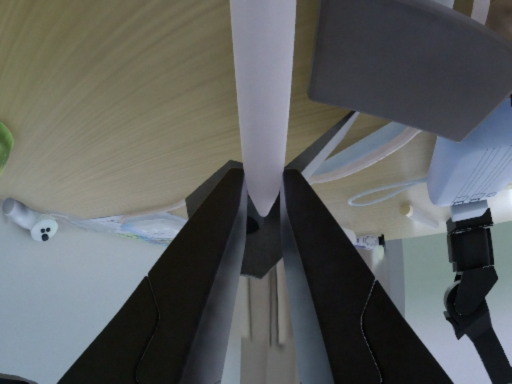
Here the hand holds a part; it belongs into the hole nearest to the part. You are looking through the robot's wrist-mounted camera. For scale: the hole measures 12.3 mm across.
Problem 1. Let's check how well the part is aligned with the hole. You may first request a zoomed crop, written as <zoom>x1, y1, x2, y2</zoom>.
<zoom>200, 130, 340, 270</zoom>
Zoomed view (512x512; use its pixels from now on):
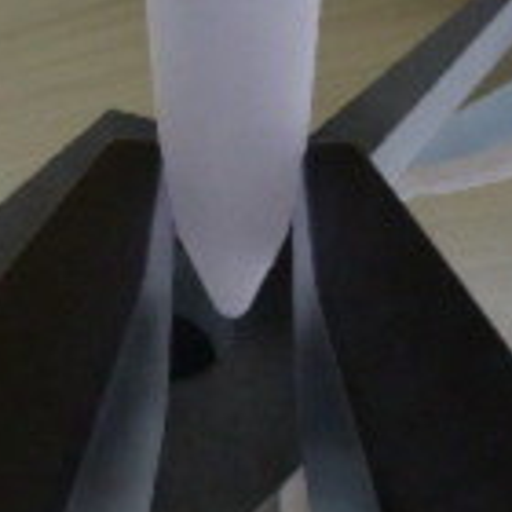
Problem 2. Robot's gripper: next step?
Tilt the part's rear end 4° right and 16° down in the image, pivoting on its leading end. Shift the part 5.7 mm left. Then push it straight in.
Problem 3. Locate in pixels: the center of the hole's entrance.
(164, 312)
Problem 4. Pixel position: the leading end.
(232, 301)
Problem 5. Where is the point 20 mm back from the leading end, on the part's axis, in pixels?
(233, 150)
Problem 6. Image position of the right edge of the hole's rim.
(235, 313)
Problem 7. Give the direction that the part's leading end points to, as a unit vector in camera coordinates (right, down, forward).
[0.02, 0.58, 0.81]
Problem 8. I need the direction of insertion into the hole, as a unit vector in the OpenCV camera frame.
[-0.05, 0.34, 0.94]
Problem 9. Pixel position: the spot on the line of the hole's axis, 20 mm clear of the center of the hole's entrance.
(167, 238)
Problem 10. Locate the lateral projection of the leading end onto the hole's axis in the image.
(164, 306)
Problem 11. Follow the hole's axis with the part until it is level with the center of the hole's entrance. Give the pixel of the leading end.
(230, 308)
